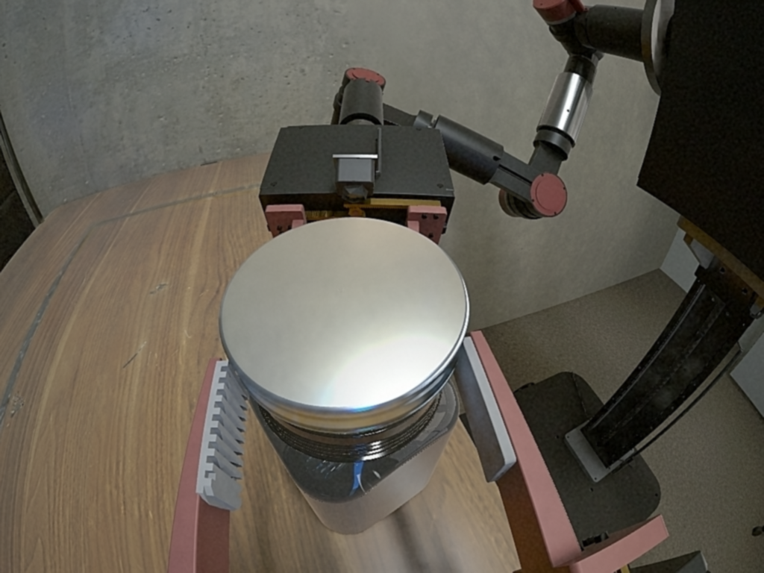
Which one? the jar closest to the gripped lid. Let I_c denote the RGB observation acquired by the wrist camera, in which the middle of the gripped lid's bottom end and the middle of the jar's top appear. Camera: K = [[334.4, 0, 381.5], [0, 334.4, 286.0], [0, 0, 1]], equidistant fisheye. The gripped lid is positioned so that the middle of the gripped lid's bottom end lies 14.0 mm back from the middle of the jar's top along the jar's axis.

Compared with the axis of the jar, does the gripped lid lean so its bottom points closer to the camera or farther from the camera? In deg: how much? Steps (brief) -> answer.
Bottom at [345, 321]
10 mm back along its center line: [342, 303]
If it were straight, that would be at [344, 300]
The difference has a component of 2.4 px closer to the camera
At about 2.02 px/mm, that's 2.4 / 2.02 = 1.2 mm
Its rear end leans asin(1.2 / 10) = 7° that way, so its bottom points farther from the camera
So: Farther, 7 degrees
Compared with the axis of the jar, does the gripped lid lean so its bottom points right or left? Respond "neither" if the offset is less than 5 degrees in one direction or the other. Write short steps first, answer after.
Bottom at [345, 321]
10 mm back along its center line: [342, 303]
If it were straight, that would be at [344, 300]
The difference has a component of 1.6 px left
At about 3.02 px/mm, that's 1.6 / 3.02 = 0.5 mm
Its rear end leans asin(0.5 / 10) = 3° that way, so its bottom points right
So: neither
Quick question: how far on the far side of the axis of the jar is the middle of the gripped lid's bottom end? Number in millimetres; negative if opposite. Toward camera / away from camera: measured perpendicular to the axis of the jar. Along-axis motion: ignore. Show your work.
Bottom at [345, 321], jar at [346, 346]
Gap along the axis ≈ 14.0 mm
Pushed straight on, it lands at [346, 347]
Its miss has a component of 0.5 px closer to the camera
Scale that way ≈ 1.99 px/mm
Offset = 0.5 / 1.99 = 0.3 mm
So: -0.3
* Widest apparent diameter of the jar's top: 197 px
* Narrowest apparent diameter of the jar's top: 153 px
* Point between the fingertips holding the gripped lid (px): [346, 368]
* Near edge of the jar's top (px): [353, 438]
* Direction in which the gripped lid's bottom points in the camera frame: [0.00, 0.69, 0.73]
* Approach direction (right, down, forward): [-0.03, 0.77, 0.63]
